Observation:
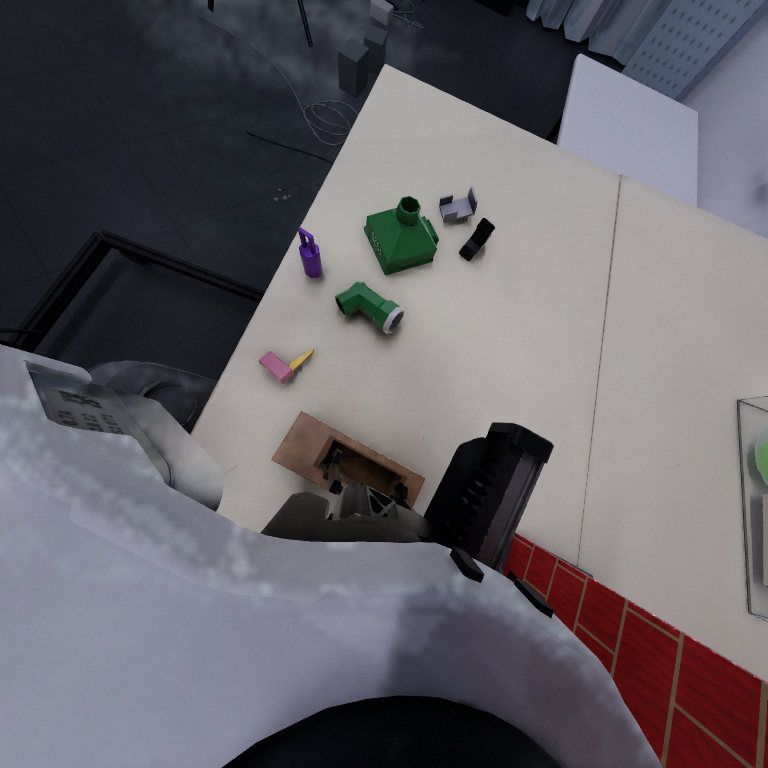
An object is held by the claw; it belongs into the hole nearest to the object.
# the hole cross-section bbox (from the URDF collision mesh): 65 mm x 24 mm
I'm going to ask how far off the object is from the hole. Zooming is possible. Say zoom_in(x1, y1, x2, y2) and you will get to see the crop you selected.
zoom_in(300, 400, 460, 560)
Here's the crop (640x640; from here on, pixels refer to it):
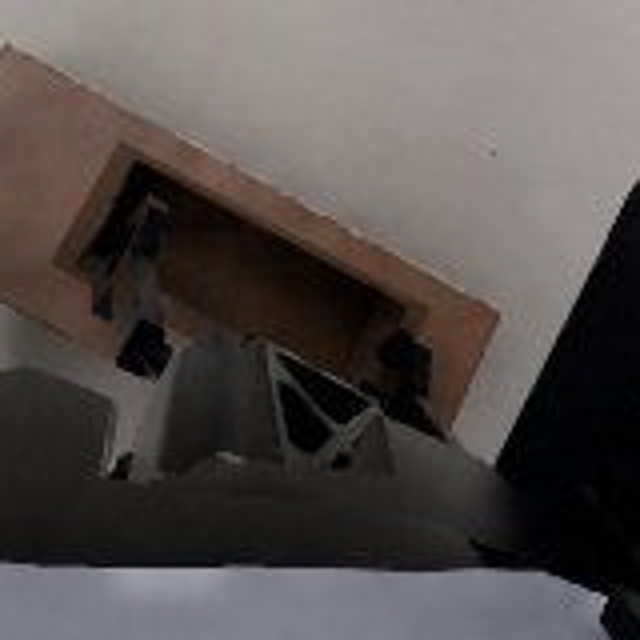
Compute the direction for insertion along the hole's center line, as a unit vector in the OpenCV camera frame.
[-0.14, 0.20, 0.97]
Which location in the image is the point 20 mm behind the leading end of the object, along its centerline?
[274, 343]
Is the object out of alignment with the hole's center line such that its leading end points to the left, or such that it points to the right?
left
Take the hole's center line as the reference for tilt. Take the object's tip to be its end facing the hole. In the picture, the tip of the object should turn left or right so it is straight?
right
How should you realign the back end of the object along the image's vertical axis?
Tilt it up
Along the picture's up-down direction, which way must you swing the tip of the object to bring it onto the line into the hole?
Downward
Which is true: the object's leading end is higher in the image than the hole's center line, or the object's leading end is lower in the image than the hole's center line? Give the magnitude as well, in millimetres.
lower, 3.0 mm
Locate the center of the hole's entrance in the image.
[244, 286]
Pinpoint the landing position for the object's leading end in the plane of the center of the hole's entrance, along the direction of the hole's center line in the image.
[254, 301]
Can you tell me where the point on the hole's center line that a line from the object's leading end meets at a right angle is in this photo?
[246, 291]
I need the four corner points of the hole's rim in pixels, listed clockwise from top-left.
[135, 158], [408, 305], [356, 417], [74, 266]
